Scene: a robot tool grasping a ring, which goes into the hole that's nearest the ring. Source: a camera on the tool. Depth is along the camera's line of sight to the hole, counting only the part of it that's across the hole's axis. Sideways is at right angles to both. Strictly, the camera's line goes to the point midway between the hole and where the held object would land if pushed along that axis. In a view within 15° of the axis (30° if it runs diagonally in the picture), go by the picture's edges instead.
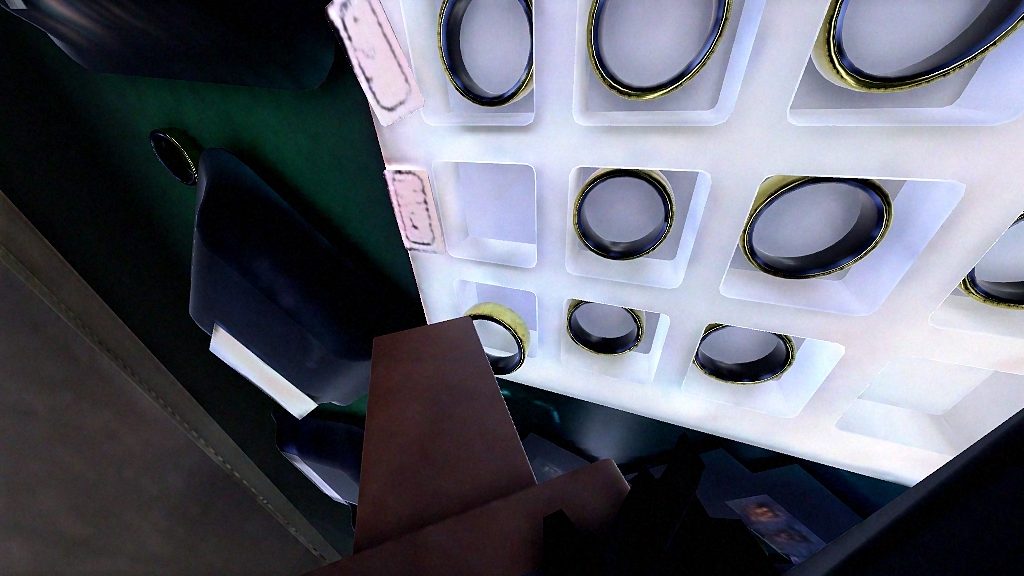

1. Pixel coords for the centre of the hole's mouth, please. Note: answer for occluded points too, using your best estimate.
(496, 319)
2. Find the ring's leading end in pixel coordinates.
(495, 332)
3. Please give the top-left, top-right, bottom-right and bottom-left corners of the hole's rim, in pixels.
(453, 278), (536, 292), (537, 358), (464, 341)
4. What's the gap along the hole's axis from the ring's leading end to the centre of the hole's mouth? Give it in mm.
4.3 mm
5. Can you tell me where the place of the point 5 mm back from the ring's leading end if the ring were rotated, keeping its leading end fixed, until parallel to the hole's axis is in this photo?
(489, 343)
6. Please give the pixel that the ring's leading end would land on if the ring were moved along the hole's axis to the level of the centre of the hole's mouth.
(500, 323)
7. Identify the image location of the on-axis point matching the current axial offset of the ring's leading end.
(491, 328)
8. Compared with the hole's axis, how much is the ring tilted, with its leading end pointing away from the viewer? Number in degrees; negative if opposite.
+6
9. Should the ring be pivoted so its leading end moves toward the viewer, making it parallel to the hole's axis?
yes
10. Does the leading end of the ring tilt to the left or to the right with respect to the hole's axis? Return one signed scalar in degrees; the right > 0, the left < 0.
0
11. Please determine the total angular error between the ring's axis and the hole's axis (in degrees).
6°
